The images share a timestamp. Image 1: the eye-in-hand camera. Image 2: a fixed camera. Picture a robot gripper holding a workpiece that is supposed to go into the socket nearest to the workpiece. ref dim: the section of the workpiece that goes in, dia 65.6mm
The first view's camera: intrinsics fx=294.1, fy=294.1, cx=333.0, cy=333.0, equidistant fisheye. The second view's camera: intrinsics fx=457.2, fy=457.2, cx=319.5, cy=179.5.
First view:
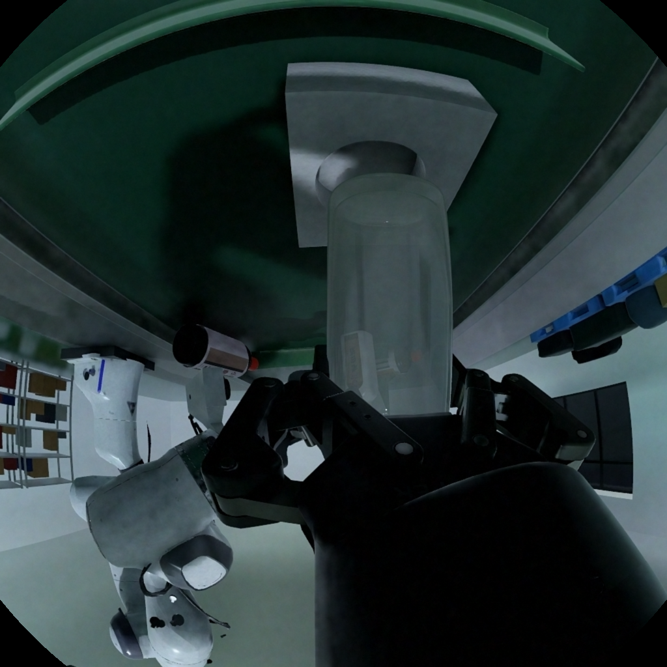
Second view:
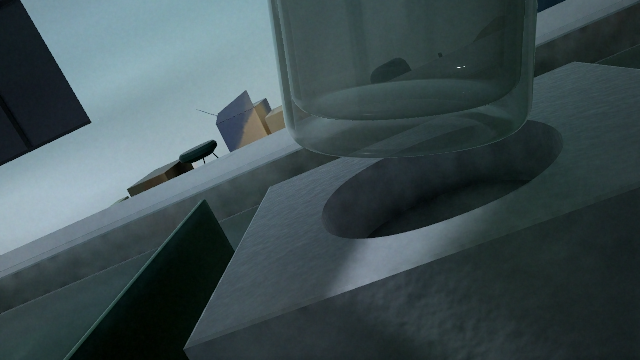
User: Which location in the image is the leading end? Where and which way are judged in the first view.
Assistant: [385, 199]
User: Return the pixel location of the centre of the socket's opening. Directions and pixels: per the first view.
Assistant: [370, 184]
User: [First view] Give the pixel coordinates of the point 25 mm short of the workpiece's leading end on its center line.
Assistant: [387, 239]
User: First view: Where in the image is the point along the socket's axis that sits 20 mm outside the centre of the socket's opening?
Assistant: [376, 208]
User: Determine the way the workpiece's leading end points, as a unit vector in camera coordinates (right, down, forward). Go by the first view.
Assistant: [0.00, -1.00, -0.01]
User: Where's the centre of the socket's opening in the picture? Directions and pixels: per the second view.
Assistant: [430, 171]
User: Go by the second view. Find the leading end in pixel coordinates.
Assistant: [402, 123]
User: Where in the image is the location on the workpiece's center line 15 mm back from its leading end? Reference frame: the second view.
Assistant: [399, 70]
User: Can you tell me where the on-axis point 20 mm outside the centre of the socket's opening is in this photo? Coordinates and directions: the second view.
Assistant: [404, 105]
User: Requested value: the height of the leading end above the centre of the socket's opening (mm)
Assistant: 14.4
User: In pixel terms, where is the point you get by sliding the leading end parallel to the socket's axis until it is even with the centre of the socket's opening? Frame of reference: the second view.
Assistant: [419, 168]
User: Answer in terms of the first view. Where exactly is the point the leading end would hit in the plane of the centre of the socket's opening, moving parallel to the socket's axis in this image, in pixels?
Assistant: [381, 182]
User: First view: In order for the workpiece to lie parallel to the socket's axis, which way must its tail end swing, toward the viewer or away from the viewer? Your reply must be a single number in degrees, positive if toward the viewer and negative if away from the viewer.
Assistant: 16
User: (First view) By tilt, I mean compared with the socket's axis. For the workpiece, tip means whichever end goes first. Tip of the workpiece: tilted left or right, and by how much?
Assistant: Right by 9°
